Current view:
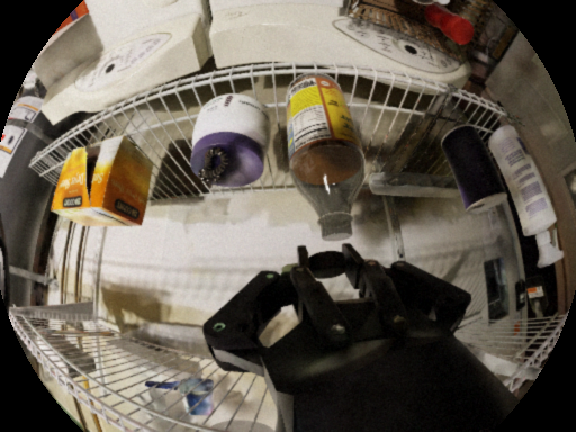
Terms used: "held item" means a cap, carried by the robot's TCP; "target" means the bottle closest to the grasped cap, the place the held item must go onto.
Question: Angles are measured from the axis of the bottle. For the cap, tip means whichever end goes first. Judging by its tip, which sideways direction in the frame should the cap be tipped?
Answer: Right
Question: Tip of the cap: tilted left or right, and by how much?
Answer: Left by 4°
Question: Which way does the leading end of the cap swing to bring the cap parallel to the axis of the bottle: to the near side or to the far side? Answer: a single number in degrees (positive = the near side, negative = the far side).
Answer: 12
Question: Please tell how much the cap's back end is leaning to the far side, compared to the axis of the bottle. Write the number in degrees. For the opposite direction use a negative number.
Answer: -12
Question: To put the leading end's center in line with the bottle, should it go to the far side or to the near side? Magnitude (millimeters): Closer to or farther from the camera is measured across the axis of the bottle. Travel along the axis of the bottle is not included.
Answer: Hard to tell from this view: somewhere between 18.0 mm to the near side and 4.0 mm to the near side. A closer look or another angle would help.
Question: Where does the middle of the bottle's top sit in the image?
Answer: (337, 237)
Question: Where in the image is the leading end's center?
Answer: (326, 258)
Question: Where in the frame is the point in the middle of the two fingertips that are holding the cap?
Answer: (323, 255)
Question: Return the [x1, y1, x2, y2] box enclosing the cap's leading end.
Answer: [307, 250, 344, 265]
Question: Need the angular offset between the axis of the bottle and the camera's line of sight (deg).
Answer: 75 degrees
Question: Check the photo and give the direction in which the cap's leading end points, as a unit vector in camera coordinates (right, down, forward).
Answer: [-0.04, -0.83, 0.56]
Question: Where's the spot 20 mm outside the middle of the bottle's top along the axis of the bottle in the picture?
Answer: (339, 262)
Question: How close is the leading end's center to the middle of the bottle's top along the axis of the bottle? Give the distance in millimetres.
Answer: 14.5 mm
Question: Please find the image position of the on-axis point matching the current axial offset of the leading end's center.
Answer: (338, 255)
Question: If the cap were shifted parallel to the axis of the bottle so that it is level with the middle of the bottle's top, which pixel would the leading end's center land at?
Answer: (324, 240)
